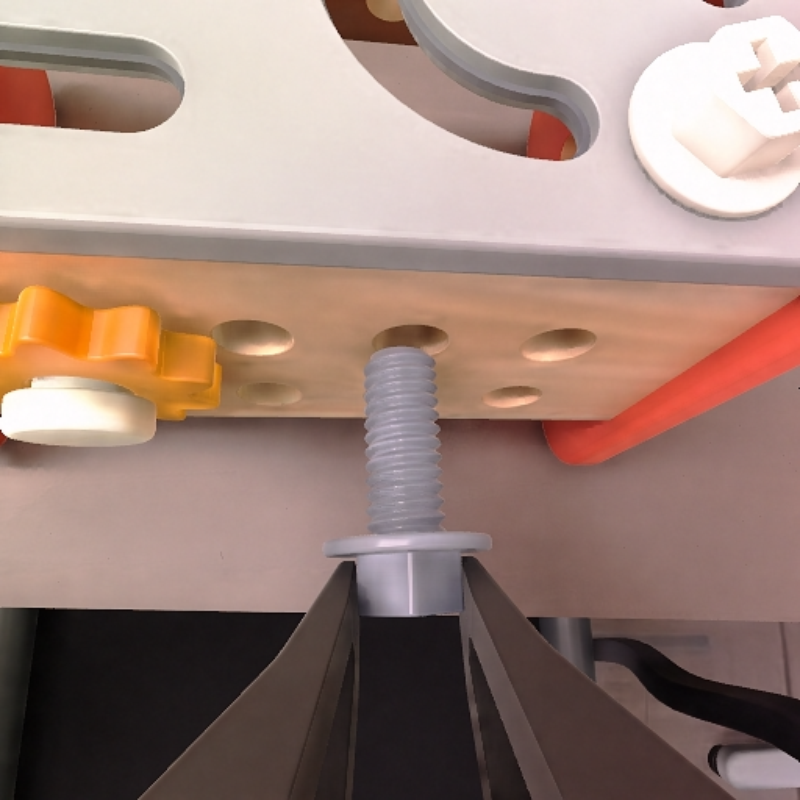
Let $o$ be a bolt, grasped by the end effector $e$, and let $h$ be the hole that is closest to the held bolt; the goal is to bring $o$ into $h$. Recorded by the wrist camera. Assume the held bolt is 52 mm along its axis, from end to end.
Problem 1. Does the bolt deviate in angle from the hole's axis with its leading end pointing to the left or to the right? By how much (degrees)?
0°
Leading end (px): (401, 357)
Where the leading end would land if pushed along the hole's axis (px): (400, 338)
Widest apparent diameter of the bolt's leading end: 65 px
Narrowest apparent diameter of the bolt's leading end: 25 px
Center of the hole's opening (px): (410, 342)
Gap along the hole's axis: 5 mm
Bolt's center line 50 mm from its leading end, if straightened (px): (409, 600)
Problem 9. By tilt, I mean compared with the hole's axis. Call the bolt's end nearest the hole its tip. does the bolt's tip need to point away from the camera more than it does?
yes
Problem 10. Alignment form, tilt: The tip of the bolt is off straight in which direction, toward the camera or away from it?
The tip is off straight by 2° toward the camera.
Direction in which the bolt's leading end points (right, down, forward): [-0.04, -0.95, 0.31]
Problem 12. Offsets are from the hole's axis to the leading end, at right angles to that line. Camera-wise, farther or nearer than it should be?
Nearer
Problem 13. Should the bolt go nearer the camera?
No
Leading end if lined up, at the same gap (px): (411, 361)
